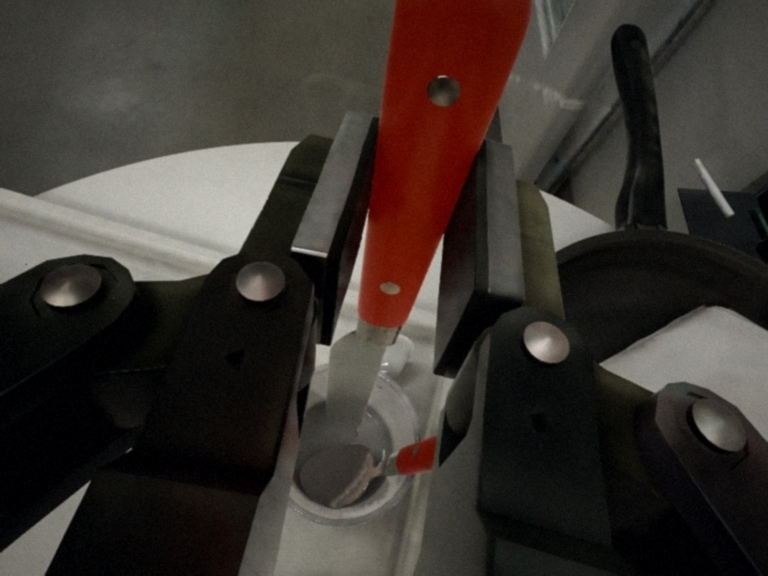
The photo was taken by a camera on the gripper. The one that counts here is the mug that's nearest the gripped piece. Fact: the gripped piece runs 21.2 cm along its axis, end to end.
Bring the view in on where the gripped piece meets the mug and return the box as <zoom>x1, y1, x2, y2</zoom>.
<zoom>220, 290, 490, 560</zoom>
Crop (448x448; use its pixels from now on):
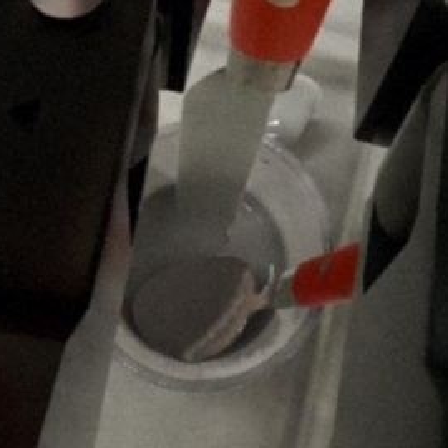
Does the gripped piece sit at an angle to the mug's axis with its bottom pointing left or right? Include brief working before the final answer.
Bottom at [208, 240]
50 mm back along its center line: [222, 184]
If it were straight, that would be at [214, 219]
The difference has a component of 7.4 px right
At about 4.17 px/mm, that's 7.4 / 4.17 = 1.8 mm
Its upper end leans asin(1.8 / 50) = 2° that way, so its bottom points left
=> Left
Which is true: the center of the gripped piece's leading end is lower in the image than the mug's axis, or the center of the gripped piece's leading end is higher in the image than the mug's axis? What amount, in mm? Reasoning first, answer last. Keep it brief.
Bottom at [208, 240], mug at [204, 247]
Gap along the axis ≈ 12.8 mm
Pushed straight in, it lands at [207, 245]
Its miss has a component of 1.8 px up in the image
Scale that way ≈ 3.36 px/mm
Offset = 1.8 / 3.36 = 0.5 mm
=> Higher, 0.5 mm
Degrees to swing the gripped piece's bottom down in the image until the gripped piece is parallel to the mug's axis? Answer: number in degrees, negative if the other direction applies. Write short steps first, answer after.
Bottom at [208, 240]
50 mm back along its center line: [222, 184]
If it were straight, that would be at [214, 219]
The difference has a component of 35.3 px up in the image
At about 4.26 px/mm, that's 35.3 / 4.26 = 8.3 mm
Its upper end leans asin(8.3 / 50) = 10° that way, so its bottom points down in the image
=> -10
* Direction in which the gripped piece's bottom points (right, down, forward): [-0.14, 0.53, 0.83]
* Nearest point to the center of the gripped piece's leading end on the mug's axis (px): [206, 242]
